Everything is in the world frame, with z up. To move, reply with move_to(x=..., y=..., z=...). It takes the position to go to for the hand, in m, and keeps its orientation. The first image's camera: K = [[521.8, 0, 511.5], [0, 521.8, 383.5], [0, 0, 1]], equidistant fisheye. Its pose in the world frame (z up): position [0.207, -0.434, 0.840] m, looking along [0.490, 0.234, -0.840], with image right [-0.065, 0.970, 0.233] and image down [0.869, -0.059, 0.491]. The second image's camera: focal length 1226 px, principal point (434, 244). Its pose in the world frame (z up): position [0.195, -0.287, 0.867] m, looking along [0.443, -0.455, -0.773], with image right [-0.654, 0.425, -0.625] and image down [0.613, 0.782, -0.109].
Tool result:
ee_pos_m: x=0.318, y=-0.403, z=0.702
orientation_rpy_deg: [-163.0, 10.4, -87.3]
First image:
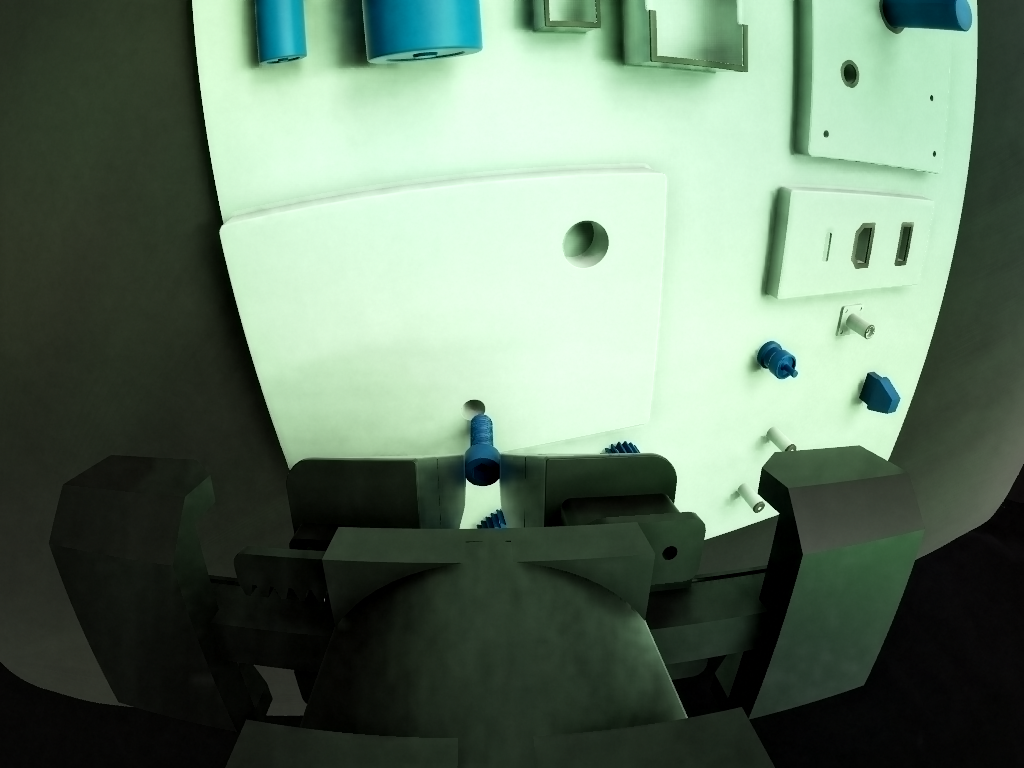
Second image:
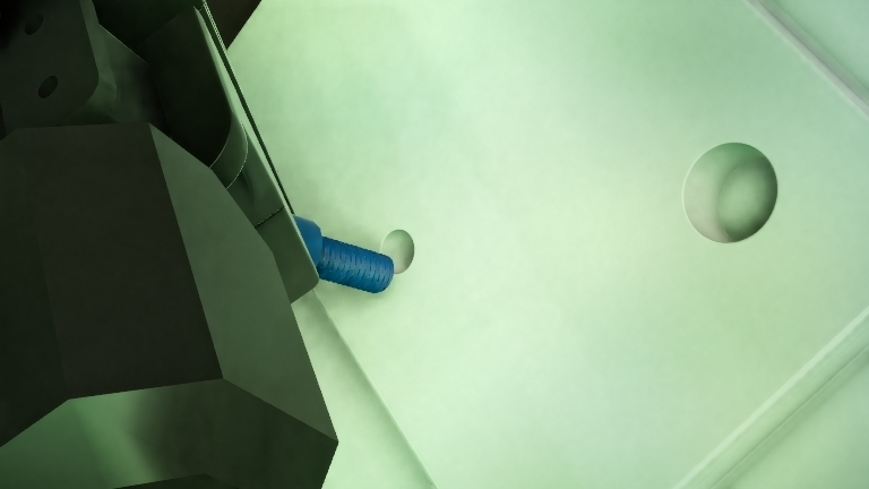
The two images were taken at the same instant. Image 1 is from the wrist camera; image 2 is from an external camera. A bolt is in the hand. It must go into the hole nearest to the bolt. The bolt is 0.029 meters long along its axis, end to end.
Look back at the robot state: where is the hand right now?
x=0.318, y=-0.403, z=0.702

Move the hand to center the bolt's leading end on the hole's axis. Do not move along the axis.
move_to(x=0.314, y=-0.406, z=0.702)
